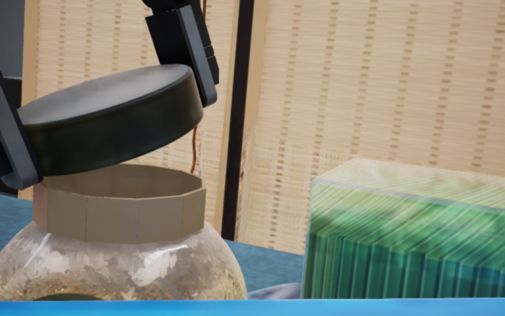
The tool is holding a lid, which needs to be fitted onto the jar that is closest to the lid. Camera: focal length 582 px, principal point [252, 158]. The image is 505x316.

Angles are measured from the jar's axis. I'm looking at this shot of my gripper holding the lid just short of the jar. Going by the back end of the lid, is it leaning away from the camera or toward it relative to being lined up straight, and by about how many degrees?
Toward the camera, 7°

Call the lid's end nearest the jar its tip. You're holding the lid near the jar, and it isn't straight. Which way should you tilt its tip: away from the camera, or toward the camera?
toward

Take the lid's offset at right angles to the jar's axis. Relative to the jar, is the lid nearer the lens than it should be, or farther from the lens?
Farther

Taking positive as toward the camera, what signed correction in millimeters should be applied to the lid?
+7.0 mm

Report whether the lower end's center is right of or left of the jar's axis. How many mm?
3.5 mm left

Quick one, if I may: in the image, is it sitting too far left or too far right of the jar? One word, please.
left
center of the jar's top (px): [123, 178]
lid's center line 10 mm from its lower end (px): [106, 111]
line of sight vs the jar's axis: 78°
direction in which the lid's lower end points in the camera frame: [0.23, 0.91, 0.34]
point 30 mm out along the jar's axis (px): [127, 92]
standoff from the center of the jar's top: 13.2 mm
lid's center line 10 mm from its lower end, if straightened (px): [116, 110]
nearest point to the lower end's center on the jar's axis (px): [125, 141]
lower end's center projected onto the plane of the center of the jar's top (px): [113, 174]
